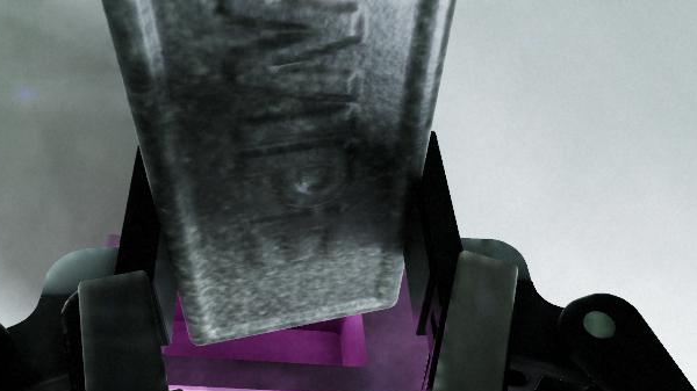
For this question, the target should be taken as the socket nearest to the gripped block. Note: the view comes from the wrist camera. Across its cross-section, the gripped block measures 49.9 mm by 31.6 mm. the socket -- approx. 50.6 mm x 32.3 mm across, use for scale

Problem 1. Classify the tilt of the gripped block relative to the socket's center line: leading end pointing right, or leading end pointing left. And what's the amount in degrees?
Right, 7.8°
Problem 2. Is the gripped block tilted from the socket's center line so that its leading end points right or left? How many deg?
Right, 7.8°
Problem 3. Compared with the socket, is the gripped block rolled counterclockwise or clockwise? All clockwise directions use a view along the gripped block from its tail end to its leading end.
Counterclockwise
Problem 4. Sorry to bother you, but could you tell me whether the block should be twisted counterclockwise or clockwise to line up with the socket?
Clockwise
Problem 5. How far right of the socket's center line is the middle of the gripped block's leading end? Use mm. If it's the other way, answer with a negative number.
2.9
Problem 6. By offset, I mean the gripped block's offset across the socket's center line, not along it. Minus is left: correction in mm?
-2.9 mm
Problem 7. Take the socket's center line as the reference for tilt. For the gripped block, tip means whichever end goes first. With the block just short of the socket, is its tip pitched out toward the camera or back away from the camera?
Back away from the camera
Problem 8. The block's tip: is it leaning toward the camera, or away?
away
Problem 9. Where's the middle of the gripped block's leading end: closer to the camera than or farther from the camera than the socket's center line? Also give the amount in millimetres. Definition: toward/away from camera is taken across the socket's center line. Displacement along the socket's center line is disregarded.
Farther, 2.0 mm
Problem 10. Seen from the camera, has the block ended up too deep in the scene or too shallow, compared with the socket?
Too deep
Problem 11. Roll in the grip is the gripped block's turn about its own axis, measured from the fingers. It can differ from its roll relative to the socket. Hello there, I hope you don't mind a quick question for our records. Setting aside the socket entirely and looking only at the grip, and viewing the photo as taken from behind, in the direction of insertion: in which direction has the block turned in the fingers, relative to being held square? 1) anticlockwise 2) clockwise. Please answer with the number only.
1
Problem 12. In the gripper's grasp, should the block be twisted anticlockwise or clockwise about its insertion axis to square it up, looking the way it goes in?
Clockwise
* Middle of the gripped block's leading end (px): (285, 275)
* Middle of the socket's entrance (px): (266, 311)
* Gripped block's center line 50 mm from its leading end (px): (280, 130)
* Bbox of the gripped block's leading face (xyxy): [178, 212, 398, 350]
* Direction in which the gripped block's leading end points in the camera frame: [-0.06, 0.64, 0.77]
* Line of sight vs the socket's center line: 43.2°
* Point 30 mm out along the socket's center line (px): (283, 222)
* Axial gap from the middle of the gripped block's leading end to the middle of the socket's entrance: 11.7 mm
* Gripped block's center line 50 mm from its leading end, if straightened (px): (321, 102)
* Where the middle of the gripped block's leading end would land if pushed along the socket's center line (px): (279, 307)
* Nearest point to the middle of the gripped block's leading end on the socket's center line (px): (272, 278)
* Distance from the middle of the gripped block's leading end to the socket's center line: 3.5 mm
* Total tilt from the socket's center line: 15.1°
